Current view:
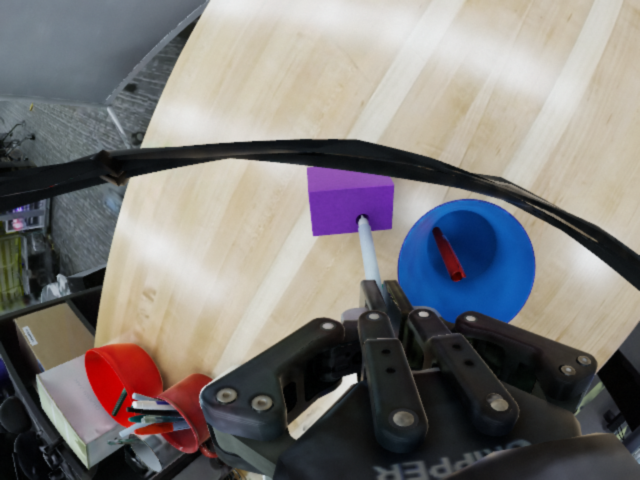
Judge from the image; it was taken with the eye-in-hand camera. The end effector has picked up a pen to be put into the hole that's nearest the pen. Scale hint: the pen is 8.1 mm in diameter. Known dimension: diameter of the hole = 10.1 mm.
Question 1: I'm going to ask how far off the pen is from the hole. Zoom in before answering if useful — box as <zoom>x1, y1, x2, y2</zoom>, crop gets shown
<zoom>310, 160, 410, 260</zoom>
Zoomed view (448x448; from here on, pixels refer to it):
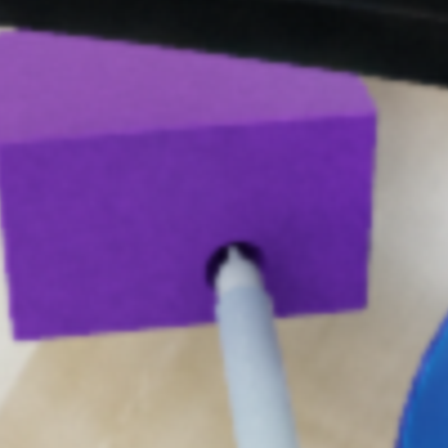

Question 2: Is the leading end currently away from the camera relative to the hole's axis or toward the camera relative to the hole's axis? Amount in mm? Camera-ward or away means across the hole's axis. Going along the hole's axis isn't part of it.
toward, 4.9 mm

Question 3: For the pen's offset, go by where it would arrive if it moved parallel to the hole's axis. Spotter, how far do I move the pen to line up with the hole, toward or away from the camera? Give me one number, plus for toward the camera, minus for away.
-4.9 mm

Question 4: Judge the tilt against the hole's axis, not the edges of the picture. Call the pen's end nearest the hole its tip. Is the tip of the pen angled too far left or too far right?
Too far right

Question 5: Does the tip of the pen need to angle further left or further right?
Further left

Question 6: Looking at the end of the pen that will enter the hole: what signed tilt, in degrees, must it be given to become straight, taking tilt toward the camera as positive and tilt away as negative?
-5°

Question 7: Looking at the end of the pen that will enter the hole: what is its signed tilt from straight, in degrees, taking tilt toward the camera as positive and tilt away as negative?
5°
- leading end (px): [233, 247]
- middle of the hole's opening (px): [236, 269]
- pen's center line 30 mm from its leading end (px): [257, 382]
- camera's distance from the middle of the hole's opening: 22.5 cm
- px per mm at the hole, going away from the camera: 5.4
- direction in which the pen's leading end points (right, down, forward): [-0.01, -0.67, 0.74]
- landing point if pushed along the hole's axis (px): [231, 243]
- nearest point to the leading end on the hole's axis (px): [238, 273]
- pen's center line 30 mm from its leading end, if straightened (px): [269, 365]
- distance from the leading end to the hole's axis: 4.9 mm
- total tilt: 6 degrees
